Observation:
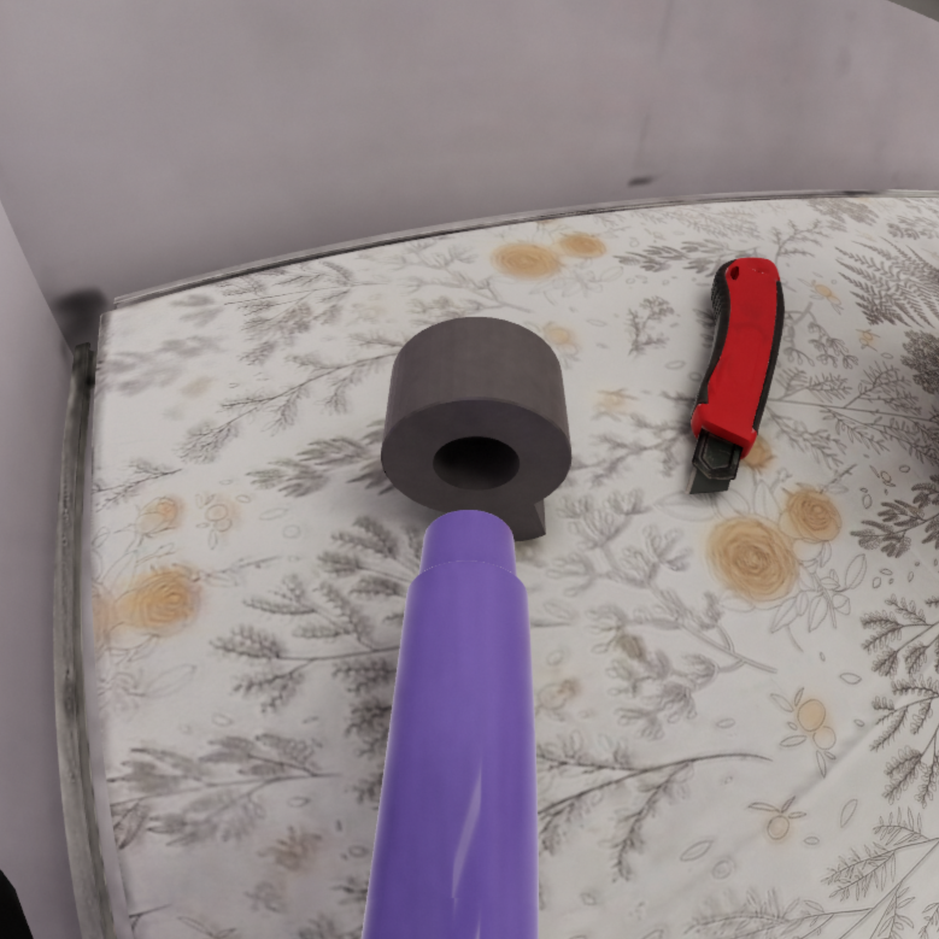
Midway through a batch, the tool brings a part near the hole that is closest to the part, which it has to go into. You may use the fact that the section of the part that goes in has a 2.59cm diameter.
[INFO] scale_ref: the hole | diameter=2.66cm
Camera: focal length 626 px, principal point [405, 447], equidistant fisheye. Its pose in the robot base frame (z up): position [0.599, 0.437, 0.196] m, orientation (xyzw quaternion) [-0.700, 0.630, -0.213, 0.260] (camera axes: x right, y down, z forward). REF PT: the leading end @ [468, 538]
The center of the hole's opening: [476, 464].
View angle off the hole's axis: 52°
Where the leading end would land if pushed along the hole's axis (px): [470, 458]
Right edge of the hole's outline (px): [519, 465]

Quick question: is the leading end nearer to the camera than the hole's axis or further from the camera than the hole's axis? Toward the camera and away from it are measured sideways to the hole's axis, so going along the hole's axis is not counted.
Nearer

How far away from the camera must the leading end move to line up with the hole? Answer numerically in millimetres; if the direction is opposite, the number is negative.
3
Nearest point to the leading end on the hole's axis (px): [475, 544]

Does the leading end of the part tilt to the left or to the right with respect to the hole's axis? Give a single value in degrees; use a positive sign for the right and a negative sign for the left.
0

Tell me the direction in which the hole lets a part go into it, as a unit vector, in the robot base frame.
[1.00, 0.04, 0.00]
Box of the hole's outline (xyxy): [432, 436, 519, 490]

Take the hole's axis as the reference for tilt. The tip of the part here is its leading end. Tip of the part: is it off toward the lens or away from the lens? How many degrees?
Away from the lens, 11°
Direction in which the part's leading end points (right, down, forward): [0.09, -0.64, 0.76]

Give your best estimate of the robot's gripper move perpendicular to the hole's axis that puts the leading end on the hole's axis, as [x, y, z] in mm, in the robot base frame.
[0.1, -1.9, -2.8]
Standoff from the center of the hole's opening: 28 mm
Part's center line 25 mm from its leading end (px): [466, 613]

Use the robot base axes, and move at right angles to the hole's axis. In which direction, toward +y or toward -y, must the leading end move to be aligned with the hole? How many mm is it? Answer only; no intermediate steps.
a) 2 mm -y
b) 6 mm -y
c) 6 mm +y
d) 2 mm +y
a
